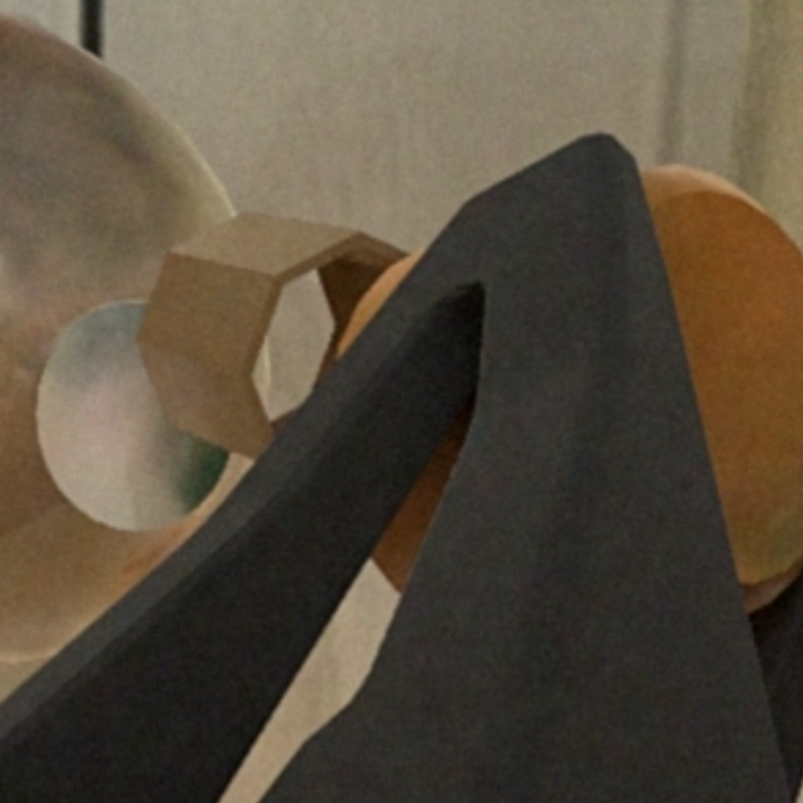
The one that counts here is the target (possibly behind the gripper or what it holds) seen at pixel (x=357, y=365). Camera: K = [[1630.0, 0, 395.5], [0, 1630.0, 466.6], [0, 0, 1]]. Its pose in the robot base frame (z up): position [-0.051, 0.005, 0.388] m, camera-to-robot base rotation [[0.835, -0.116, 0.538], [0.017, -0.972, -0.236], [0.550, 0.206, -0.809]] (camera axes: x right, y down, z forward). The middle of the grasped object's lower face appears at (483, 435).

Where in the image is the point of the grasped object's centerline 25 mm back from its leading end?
(706, 404)

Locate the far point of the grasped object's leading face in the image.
(618, 476)

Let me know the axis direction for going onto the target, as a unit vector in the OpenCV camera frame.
[-0.55, -0.21, 0.81]

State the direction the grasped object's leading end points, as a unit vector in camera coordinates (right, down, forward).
[-0.63, 0.08, 0.78]

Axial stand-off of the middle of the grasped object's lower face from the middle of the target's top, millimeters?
34.4 mm

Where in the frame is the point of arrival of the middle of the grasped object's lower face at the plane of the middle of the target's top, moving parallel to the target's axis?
(286, 372)

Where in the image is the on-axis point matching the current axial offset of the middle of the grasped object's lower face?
(561, 425)

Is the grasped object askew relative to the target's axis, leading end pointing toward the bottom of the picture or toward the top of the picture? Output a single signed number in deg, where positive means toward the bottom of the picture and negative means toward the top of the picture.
17

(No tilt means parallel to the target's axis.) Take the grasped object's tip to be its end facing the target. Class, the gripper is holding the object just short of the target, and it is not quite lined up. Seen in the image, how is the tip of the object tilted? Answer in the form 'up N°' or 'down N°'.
down 17°

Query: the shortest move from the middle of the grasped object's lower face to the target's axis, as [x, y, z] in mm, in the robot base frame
[8.7, 0.0, 0.0]

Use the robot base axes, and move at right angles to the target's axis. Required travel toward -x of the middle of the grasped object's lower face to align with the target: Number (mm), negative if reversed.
-8.7

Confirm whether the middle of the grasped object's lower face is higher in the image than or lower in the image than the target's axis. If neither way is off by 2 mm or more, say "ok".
Lower

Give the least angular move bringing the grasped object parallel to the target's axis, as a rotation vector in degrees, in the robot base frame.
[16, -7, 0]

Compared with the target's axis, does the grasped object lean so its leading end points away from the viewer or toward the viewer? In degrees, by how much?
Toward, 1 degree

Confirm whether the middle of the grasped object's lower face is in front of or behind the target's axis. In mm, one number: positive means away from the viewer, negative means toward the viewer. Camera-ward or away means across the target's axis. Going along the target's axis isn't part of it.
-8.2
